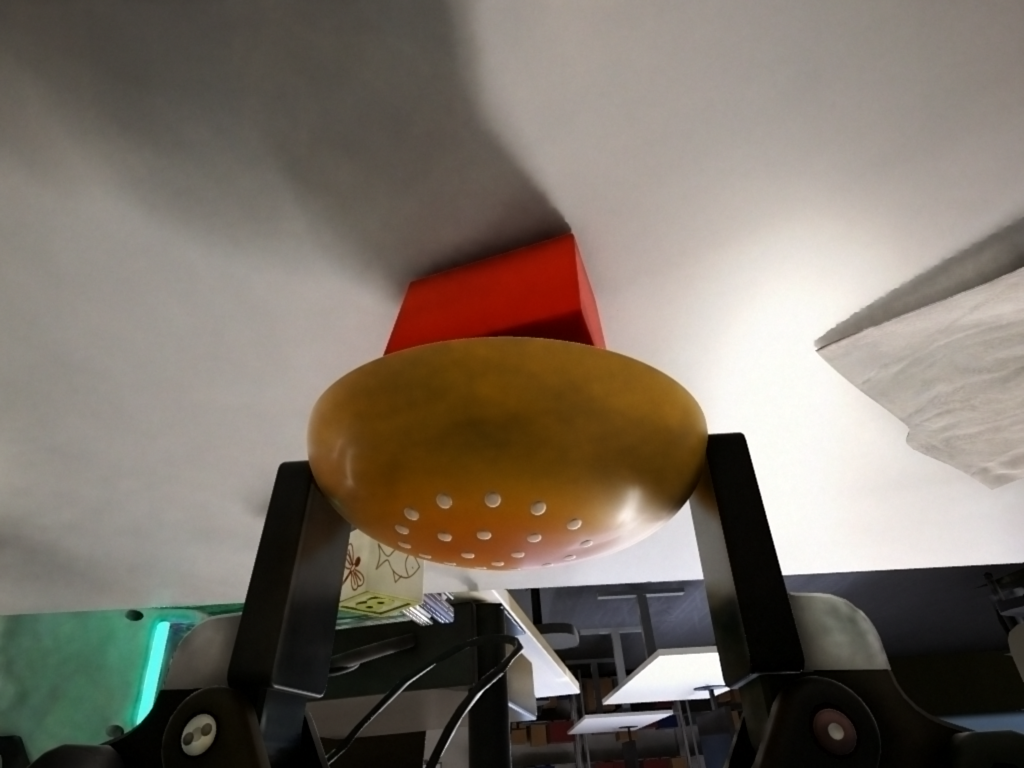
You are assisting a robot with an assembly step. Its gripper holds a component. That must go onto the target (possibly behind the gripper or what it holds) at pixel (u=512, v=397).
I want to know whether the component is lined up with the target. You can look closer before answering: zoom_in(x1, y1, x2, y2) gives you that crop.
zoom_in(280, 90, 800, 610)
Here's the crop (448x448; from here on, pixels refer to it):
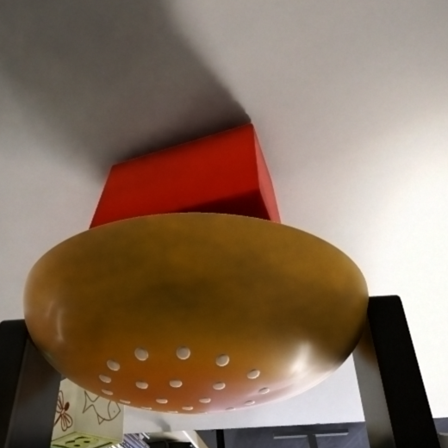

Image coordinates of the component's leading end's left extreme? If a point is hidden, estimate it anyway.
(33, 313)

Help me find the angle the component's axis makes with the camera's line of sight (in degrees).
64°

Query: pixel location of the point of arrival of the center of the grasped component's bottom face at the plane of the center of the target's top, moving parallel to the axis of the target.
(193, 264)

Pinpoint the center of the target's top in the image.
(200, 265)

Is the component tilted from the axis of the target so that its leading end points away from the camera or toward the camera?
Toward

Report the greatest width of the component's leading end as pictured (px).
341 px

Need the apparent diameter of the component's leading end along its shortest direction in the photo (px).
156 px

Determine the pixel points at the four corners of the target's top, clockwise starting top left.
(83, 237), (261, 189), (297, 288), (157, 318)

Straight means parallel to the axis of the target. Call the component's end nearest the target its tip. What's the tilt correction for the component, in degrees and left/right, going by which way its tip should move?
3° left

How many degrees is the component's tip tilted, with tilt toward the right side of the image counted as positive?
3°

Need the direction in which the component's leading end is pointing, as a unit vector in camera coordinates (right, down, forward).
[0.00, -0.84, 0.54]

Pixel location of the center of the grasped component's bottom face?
(196, 311)

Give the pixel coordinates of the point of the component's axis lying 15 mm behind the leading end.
(195, 376)

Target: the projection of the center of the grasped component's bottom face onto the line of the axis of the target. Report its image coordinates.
(203, 312)

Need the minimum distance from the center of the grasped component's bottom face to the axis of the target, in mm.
1.7 mm

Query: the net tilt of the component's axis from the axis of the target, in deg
4°
